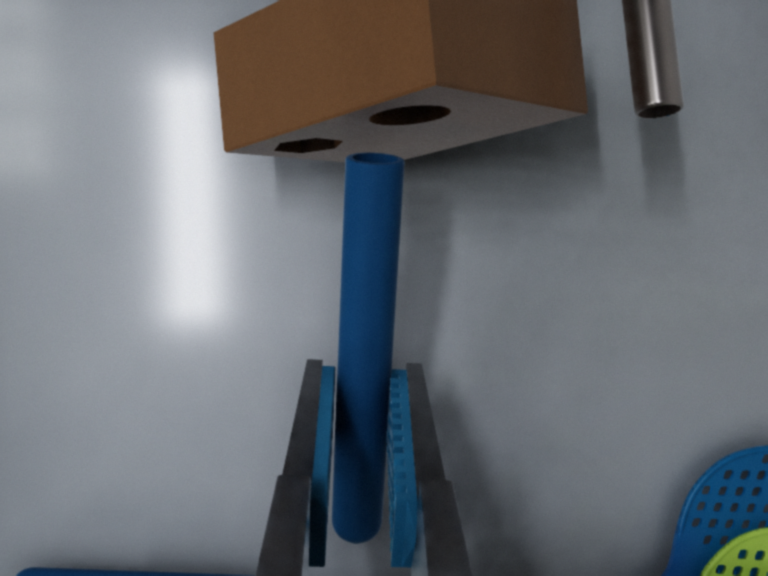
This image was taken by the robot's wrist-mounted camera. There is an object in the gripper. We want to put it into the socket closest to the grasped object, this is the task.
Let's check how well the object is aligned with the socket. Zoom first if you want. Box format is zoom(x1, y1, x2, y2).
zoom(210, 20, 580, 390)
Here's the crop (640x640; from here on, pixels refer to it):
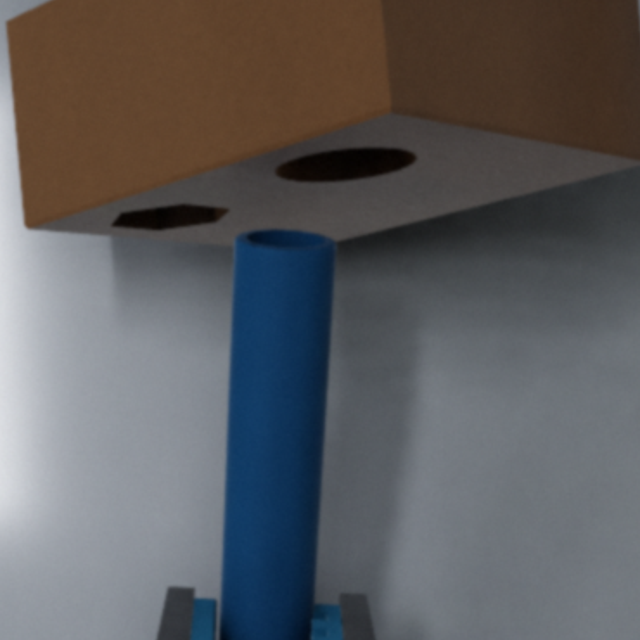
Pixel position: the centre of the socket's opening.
(345, 165)
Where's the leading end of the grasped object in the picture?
(285, 238)
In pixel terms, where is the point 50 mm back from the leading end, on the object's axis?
(266, 614)
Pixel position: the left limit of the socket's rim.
(274, 172)
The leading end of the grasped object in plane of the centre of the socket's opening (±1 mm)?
No
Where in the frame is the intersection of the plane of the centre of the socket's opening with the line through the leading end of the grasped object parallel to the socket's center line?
(279, 176)
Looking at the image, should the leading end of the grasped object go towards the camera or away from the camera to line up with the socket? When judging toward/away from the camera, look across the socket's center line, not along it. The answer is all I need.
Towards
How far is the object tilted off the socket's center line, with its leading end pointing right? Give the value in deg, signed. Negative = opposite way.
8.6
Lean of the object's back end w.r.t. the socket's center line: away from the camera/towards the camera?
Away
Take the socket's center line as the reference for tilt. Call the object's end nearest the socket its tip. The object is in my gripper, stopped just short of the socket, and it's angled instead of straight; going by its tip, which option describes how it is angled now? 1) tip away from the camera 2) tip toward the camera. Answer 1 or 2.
2
